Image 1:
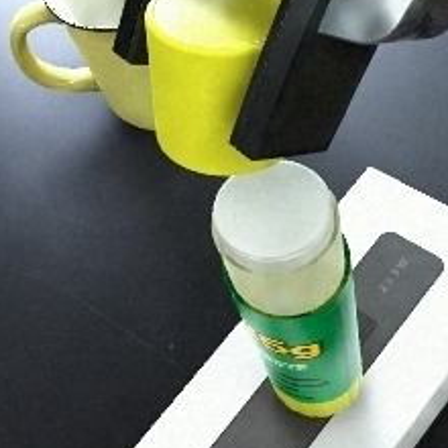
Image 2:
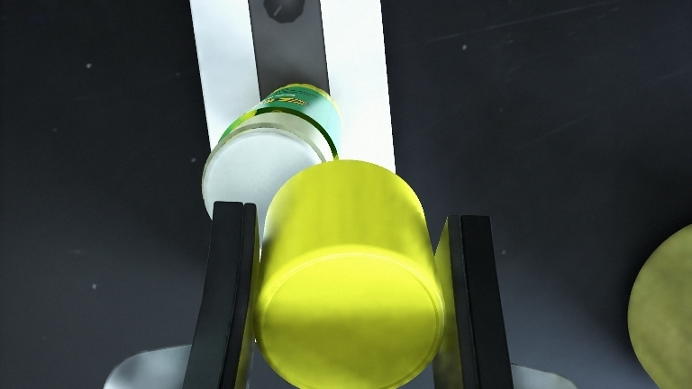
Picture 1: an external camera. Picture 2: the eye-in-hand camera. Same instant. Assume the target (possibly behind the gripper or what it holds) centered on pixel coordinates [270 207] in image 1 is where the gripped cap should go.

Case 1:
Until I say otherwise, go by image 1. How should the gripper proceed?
Tilt the gripped cap's back end 12.5 degrees left and 10.1 degrees towards the camera, pivoting on its leading end. Move the gripped cap 3.9 mm right and 16.6 mm towards the camera. Then guide it straight on.
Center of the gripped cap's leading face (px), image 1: (227, 127)
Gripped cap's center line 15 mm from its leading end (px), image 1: (226, 68)
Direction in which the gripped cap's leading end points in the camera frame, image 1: [0.12, 0.71, 0.69]
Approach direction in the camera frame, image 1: [0.31, 0.53, 0.78]
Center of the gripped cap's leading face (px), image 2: (345, 231)
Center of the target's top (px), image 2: (264, 192)
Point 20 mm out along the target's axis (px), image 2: (251, 217)
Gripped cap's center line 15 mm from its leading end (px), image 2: (347, 277)
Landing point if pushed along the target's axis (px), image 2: (345, 219)
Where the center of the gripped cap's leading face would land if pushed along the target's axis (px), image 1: (234, 151)
